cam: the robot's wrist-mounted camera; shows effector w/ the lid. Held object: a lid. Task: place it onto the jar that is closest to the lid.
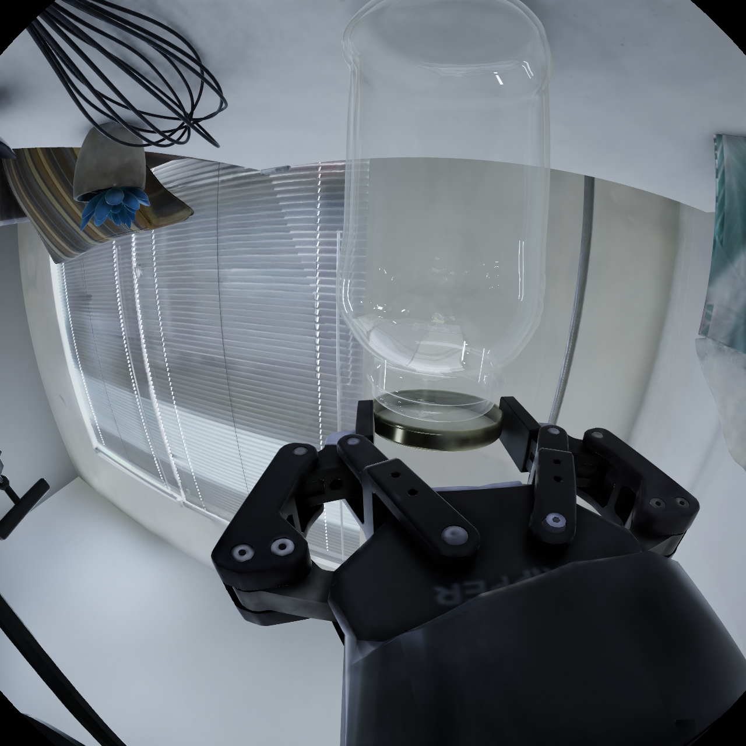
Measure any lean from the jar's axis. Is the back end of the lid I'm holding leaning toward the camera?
Yes.

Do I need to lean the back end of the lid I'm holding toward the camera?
No.

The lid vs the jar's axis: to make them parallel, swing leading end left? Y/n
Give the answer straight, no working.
no

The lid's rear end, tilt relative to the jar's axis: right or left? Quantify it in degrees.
right, 3°

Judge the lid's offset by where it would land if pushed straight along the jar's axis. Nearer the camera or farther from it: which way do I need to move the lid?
Nearer the camera.

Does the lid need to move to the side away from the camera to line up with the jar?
No

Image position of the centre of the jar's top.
(433, 391)

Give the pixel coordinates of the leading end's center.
(437, 406)

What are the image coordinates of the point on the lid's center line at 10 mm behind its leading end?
(435, 425)

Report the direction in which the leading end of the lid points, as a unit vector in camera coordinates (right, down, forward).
[0.03, -0.98, -0.21]

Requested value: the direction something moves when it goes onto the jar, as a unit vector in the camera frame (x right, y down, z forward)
[0.03, -0.92, -0.39]

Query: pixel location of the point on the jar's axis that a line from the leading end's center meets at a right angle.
(430, 412)

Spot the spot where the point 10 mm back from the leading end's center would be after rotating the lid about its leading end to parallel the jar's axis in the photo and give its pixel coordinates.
(434, 423)

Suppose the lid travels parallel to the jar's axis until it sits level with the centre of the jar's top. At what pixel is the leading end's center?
(439, 385)

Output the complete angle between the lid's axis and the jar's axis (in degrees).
11°
